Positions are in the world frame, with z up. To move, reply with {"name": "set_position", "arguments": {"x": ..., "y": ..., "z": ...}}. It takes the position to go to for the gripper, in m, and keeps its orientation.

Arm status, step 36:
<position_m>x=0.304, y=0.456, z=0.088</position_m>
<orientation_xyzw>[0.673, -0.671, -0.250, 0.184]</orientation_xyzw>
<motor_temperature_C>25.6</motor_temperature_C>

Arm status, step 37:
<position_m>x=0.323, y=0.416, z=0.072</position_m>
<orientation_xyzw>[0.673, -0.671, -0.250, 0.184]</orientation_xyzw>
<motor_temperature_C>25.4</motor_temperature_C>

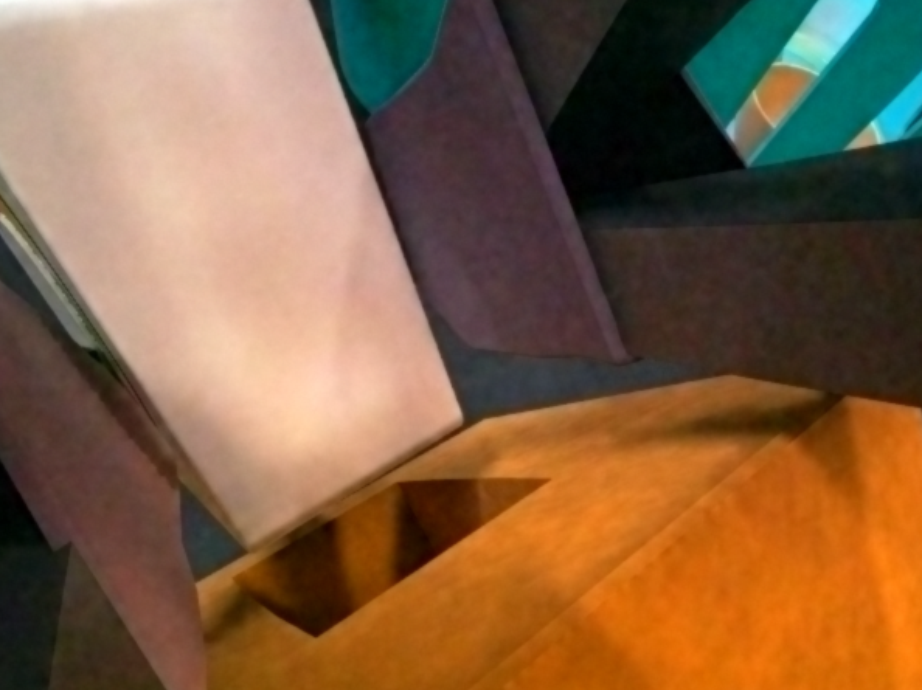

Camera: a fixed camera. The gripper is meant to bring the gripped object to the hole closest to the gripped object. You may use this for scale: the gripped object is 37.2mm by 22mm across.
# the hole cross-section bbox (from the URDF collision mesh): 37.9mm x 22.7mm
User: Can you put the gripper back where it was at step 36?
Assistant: {"name": "set_position", "arguments": {"x": 0.304, "y": 0.456, "z": 0.088}}
